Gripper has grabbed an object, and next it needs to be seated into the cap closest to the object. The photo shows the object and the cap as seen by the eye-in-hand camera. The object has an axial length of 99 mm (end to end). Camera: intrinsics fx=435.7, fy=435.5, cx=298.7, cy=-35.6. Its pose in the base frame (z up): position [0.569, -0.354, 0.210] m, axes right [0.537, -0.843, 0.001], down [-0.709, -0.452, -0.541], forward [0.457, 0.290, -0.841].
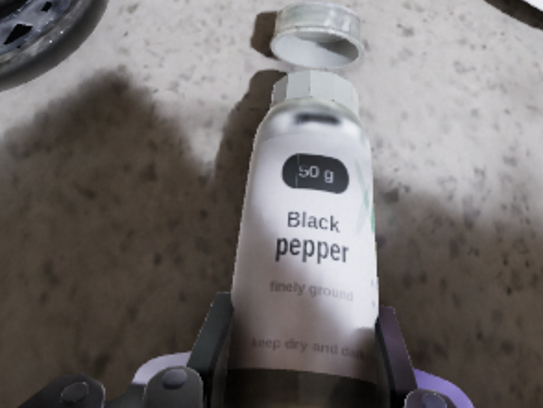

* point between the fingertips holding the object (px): [304, 331]
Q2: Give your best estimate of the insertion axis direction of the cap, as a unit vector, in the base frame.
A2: [0.88, 0.47, -0.05]
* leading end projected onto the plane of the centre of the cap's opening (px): [317, 50]
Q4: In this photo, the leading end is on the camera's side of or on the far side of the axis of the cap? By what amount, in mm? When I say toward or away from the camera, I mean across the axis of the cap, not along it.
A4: far side, 0.2 mm
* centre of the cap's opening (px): [316, 50]
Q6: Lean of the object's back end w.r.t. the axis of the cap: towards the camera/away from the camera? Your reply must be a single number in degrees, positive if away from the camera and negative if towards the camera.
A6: -13
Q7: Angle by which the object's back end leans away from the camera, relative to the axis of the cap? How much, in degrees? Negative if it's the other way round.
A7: -13
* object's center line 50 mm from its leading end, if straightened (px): [306, 231]
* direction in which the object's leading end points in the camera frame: [0.07, -0.65, 0.76]
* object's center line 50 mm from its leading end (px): [308, 224]
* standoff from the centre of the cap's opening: 20.8 mm
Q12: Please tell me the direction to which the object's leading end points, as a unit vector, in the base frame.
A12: [0.84, 0.46, -0.28]
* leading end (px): [314, 95]
